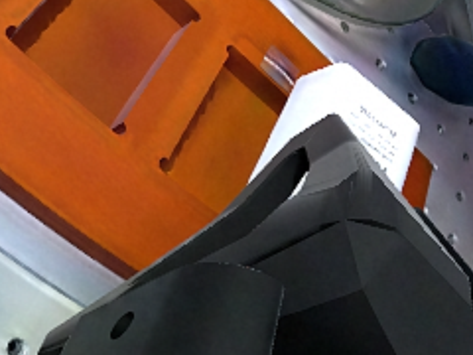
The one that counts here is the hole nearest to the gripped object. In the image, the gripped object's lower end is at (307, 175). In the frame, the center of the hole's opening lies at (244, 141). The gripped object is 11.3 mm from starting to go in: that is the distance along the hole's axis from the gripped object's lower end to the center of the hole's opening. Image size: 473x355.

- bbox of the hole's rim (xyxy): [156, 41, 314, 247]
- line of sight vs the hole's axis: 40 degrees
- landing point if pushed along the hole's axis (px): (281, 182)

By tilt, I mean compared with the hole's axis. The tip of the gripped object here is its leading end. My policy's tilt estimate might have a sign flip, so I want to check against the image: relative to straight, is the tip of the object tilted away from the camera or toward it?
The tip is tilted away from the camera.

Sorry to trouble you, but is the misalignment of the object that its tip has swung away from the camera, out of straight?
Yes

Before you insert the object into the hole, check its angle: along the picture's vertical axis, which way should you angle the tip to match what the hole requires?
Down

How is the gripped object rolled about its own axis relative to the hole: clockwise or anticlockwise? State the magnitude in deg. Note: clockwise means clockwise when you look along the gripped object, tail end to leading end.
anticlockwise, 4 degrees

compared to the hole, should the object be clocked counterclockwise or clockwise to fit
clockwise

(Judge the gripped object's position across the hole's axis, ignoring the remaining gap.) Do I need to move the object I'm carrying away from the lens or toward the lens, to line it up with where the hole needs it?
I need to move it toward the lens.

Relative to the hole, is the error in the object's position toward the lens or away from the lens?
Away from the lens

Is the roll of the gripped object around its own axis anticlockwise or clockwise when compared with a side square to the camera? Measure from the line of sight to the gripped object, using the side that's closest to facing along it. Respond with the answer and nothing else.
clockwise
